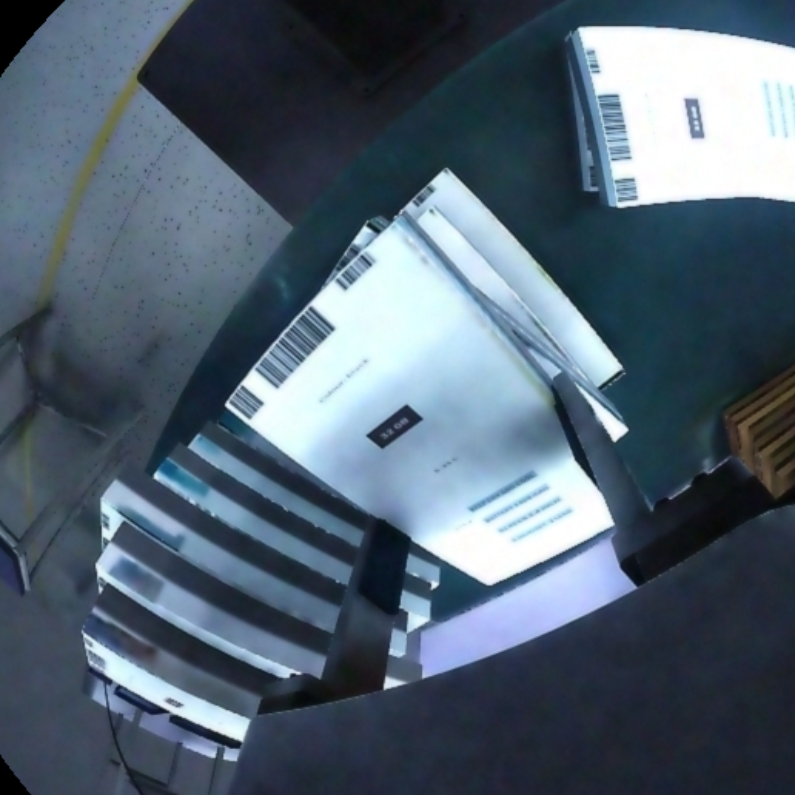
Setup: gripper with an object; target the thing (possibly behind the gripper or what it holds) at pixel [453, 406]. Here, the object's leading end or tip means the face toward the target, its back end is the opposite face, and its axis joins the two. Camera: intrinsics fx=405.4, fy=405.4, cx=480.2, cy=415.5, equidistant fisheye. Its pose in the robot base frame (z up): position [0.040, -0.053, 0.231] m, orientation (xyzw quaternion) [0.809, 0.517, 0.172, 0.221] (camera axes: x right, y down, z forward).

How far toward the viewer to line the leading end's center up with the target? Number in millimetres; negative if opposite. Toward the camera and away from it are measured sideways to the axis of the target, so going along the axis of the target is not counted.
-0.1

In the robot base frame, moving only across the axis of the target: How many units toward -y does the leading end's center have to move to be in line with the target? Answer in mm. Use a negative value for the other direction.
0.8

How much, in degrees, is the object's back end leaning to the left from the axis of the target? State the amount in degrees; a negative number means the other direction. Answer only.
-1

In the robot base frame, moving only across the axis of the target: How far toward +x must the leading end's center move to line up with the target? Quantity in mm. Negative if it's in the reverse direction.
-0.3

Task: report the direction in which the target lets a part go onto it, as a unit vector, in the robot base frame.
[0.00, 0.00, -1.00]

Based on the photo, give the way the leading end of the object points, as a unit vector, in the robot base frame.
[-0.07, 0.02, -1.00]

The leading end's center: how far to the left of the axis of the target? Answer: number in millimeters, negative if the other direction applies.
-0.9

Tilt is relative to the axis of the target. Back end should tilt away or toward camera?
toward

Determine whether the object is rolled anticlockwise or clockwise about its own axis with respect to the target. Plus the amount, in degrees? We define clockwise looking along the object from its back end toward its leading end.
clockwise, 11 degrees

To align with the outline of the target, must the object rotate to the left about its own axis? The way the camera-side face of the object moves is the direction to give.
yes
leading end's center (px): x=455, y=428
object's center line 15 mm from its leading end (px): x=456, y=452
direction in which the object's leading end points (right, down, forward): [-0.06, -0.59, 0.80]
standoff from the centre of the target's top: 18.1 mm
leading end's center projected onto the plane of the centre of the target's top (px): x=455, y=405
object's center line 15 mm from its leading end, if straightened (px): x=455, y=450
